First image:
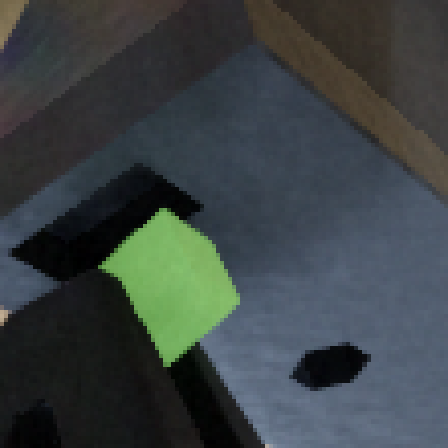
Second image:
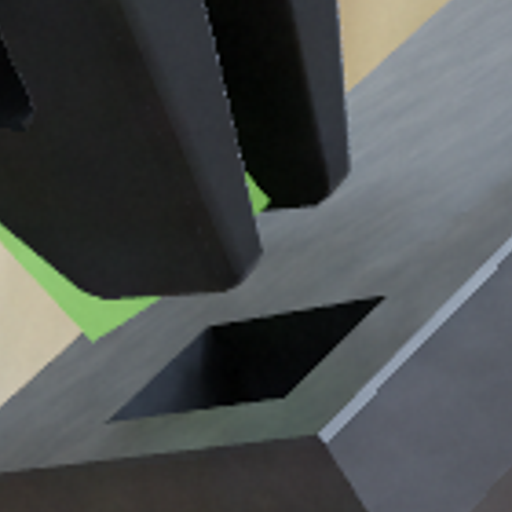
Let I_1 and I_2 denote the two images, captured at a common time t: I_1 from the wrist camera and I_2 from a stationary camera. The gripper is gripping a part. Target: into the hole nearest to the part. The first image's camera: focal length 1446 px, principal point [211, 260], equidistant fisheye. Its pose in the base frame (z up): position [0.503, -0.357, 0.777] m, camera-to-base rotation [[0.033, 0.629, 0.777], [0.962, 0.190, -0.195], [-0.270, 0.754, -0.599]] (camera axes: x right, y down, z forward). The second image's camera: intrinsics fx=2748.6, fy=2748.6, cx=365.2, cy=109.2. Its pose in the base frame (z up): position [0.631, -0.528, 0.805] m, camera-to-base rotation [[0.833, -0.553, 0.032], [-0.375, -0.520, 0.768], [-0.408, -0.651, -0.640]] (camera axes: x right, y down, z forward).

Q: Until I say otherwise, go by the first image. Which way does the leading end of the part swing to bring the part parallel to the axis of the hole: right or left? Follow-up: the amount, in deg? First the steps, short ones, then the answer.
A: Leading end at [132, 275]
10 mm back along its center line: [159, 339]
If it were straight, that would be at [146, 354]
The difference has a component of 15.4 px right
At about 10.02 px/mm, that's 15.4 / 10.02 = 1.5 mm
Its back end leans asin(1.5 / 10) = 9° that way, so its leading end points left
Final answer: 9° right

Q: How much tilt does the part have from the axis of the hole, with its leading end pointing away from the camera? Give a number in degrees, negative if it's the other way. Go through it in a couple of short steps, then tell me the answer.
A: Leading end at [132, 275]
10 mm back along its center line: [159, 339]
If it were straight, that would be at [146, 354]
The difference has a component of 9.9 px towards the camera
At about 5.59 px/mm, that's 9.9 / 5.59 = 1.8 mm
Its back end leans asin(1.8 / 10) = 10° that way, so its leading end points away from the camera
Final answer: +10

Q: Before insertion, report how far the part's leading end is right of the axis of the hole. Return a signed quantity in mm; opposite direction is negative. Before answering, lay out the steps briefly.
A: Leading end at [132, 275], hole at [105, 229]
Gap along the axis ≈ 6.8 mm
Pushed straight in, it lands at [123, 225]
Its miss has a component of 18.6 px right
Scale that way ≈ 9.33 px/mm
Offset = 18.6 / 9.33 = 2.0 mm
Final answer: +2.0

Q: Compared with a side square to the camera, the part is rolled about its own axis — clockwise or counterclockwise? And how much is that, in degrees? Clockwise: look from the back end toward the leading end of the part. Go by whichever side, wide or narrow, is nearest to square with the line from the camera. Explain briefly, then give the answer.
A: Across its leading end, its midline runs from [78, 324] to [188, 225]
Square to the camera, that would run from [61, 305] to [203, 245]
So it's rolled about 26° counterclockwise
Final answer: 26° counterclockwise
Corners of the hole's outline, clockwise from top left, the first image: [7, 253], [139, 161], [205, 206], [75, 291]
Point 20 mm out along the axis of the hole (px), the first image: [131, 385]
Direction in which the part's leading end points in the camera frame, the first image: [-0.31, -0.63, 0.71]
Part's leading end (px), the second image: [183, 269]
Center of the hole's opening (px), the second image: [243, 360]
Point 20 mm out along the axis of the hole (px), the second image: [79, 102]
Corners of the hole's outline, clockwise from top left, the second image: [105, 423], [207, 326], [388, 294], [284, 398]
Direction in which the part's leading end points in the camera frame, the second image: [0.67, 0.74, 0.10]
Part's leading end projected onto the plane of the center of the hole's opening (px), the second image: [236, 353]

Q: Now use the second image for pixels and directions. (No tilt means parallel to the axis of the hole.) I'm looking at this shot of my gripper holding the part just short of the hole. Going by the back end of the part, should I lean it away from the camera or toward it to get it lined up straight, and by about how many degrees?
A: Toward the camera, 9°

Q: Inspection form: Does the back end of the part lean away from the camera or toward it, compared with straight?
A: The back end leans 9° away from the camera.

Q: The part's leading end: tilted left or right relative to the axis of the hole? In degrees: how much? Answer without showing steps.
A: 10° right

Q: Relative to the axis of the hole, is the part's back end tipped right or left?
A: Left

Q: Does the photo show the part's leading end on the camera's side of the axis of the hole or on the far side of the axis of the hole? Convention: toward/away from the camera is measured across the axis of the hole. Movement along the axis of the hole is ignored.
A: Far side

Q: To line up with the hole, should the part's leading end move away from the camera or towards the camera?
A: Towards
